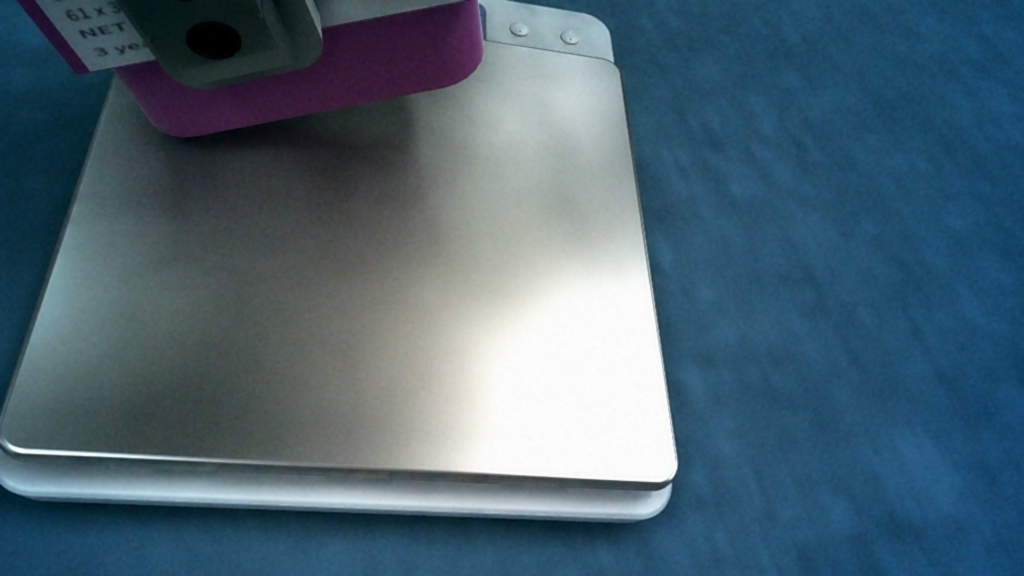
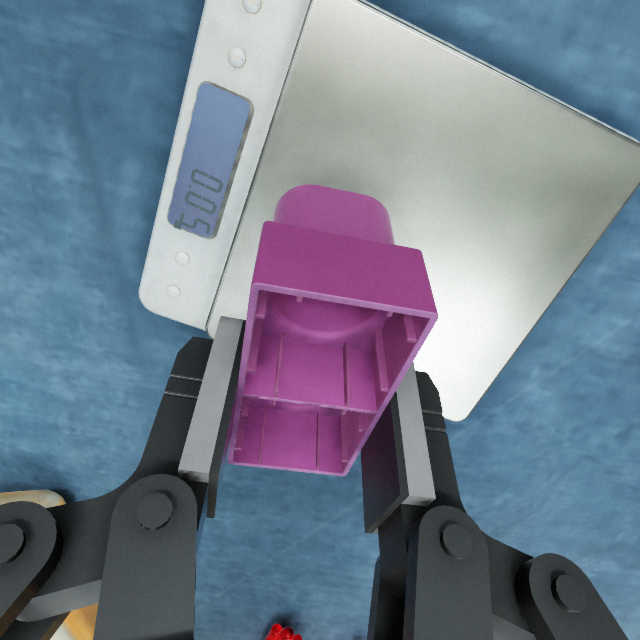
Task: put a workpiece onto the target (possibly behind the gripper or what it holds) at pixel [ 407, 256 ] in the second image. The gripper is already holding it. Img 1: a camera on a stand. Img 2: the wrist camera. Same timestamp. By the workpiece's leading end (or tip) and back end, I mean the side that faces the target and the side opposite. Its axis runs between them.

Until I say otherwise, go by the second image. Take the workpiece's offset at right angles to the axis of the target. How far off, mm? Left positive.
27.2 mm
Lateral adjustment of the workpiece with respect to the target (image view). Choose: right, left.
Right
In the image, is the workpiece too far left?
Yes
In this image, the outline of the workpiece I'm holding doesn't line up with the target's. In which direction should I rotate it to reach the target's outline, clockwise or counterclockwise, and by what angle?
Clockwise, 10°.
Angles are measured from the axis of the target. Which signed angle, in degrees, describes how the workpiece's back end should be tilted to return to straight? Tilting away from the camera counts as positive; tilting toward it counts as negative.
-17°
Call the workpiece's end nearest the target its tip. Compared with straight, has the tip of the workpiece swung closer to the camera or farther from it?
closer
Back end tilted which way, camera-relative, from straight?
Away from the camera.
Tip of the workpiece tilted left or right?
Right
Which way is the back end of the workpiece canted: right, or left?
It's canted left.
